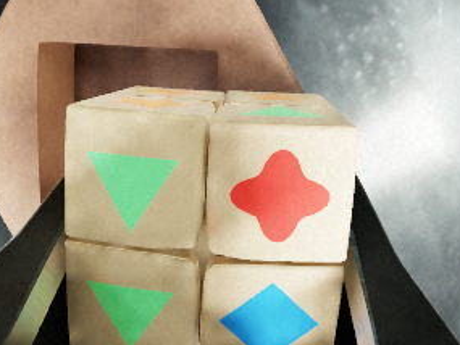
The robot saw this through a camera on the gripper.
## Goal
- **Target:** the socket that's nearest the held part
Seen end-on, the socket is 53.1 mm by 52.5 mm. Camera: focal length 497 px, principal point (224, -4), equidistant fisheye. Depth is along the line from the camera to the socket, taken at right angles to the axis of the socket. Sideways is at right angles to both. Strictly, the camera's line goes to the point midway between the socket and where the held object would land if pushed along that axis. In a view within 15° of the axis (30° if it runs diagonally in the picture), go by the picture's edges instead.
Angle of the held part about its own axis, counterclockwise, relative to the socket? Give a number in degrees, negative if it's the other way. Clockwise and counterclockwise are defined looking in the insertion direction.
-0.8
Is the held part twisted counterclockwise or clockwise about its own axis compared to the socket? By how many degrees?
0.8 degrees clockwise
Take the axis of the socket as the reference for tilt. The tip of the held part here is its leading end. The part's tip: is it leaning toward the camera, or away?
away
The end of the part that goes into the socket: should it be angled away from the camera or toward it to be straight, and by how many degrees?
Toward the camera, 2.1°
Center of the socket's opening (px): (122, 139)
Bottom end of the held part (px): (221, 180)
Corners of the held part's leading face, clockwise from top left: (134, 83), (321, 93), (306, 267), (130, 253)
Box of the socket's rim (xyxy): [37, 40, 219, 233]
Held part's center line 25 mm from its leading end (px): (213, 212)
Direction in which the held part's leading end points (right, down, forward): [0.06, 0.09, 0.99]
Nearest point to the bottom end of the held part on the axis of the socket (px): (117, 143)
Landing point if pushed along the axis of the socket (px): (223, 174)
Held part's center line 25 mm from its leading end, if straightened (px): (213, 216)
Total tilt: 2.3 degrees
